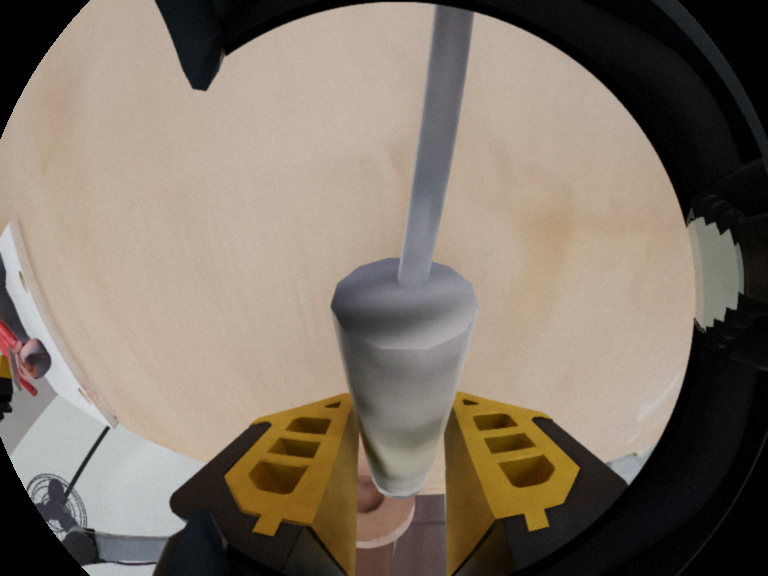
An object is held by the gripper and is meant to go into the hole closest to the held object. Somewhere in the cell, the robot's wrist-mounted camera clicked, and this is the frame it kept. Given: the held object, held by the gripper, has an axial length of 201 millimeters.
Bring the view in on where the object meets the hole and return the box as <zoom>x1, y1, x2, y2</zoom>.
<zoom>270, 310, 510, 550</zoom>
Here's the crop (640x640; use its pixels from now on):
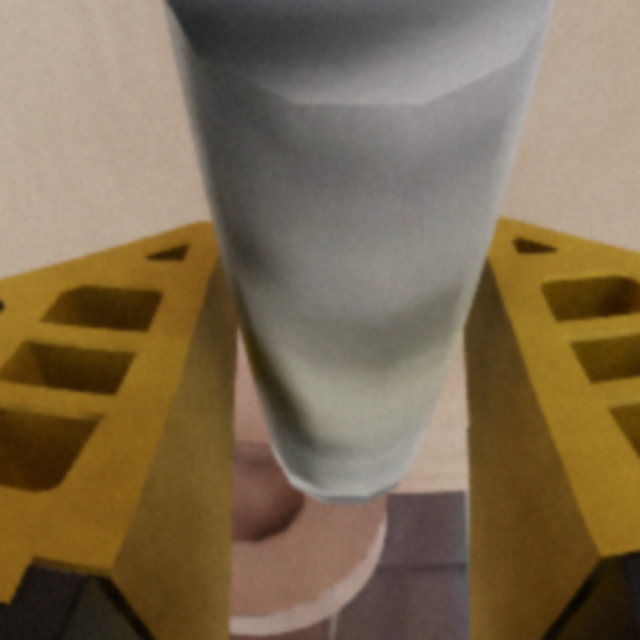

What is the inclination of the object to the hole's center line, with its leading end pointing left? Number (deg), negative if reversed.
1

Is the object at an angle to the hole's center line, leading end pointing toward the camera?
no

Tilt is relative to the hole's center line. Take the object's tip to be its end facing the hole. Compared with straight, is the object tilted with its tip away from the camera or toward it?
It's tilted with its tip away from the camera.

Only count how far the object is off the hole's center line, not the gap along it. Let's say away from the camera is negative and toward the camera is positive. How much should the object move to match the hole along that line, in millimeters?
-9 mm

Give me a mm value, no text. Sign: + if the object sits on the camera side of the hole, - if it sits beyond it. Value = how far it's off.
9
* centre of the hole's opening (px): (245,490)
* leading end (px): (346,440)
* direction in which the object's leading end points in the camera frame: [0.02, 0.80, 0.60]
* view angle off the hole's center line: 23°
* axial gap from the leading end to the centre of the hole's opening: 37 mm
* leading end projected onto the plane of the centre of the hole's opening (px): (350,504)
